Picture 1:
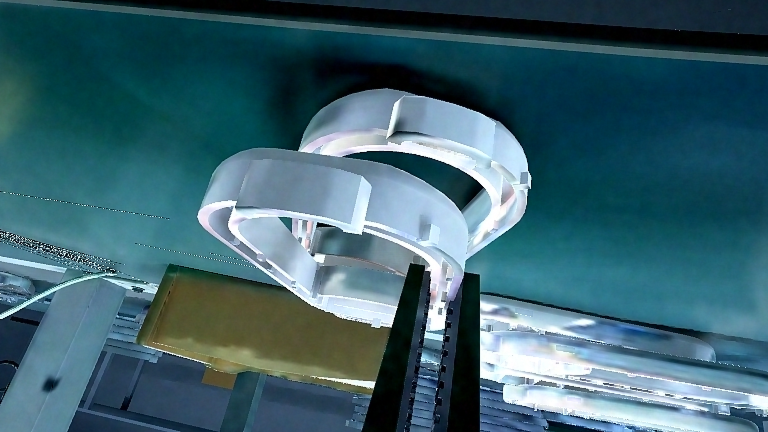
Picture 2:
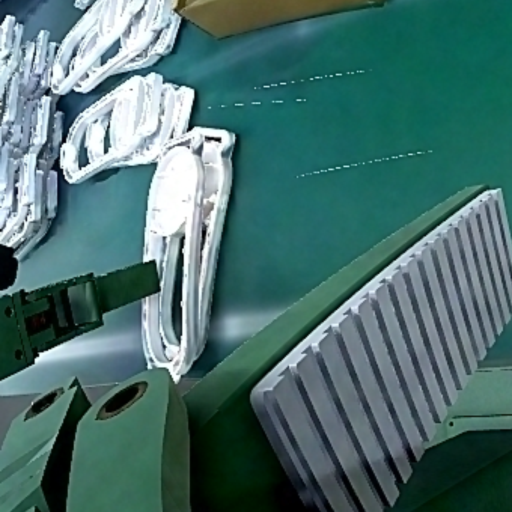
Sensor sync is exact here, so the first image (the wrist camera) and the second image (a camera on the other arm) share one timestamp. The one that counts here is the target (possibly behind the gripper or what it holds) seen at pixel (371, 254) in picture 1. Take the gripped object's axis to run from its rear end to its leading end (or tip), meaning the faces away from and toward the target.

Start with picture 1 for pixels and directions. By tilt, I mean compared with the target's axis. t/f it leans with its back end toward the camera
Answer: false
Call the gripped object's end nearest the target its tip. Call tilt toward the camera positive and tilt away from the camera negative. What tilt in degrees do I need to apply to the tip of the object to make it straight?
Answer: -3.6°
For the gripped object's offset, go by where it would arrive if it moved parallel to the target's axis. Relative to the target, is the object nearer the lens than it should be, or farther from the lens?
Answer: Nearer
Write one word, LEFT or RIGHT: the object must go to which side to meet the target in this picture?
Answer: RIGHT
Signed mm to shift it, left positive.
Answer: -0.9 mm
